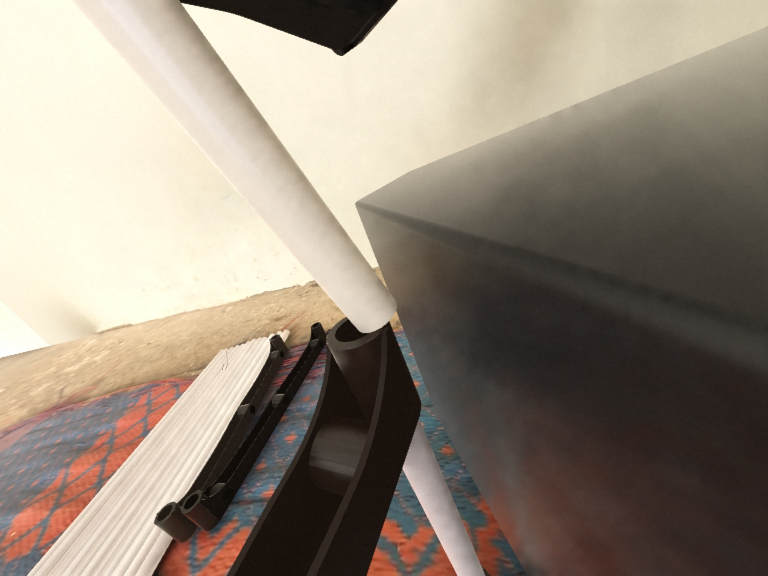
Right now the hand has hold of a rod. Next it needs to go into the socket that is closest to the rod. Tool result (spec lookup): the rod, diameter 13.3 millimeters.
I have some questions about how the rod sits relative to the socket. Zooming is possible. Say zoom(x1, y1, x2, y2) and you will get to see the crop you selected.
zoom(240, 150, 480, 390)
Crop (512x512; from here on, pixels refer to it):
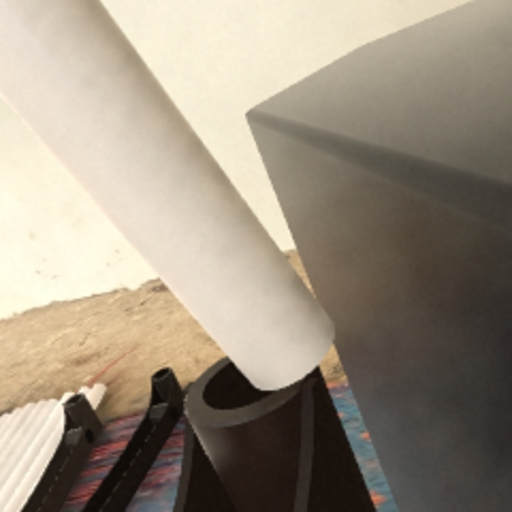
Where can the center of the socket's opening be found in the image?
[248, 378]
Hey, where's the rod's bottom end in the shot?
[291, 350]
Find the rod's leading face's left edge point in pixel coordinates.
[250, 380]
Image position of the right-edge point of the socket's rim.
[293, 357]
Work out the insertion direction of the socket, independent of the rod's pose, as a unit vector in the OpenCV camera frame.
[0.33, 0.85, 0.41]
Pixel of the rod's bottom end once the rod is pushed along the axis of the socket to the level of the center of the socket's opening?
[298, 368]
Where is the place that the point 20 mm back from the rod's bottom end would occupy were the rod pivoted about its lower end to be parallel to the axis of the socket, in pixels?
[233, 214]
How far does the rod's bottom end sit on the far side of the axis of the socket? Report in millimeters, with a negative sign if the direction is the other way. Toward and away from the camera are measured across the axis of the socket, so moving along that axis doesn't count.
-3.3
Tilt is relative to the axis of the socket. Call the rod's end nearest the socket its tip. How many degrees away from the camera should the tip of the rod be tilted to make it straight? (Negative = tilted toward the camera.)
-2°
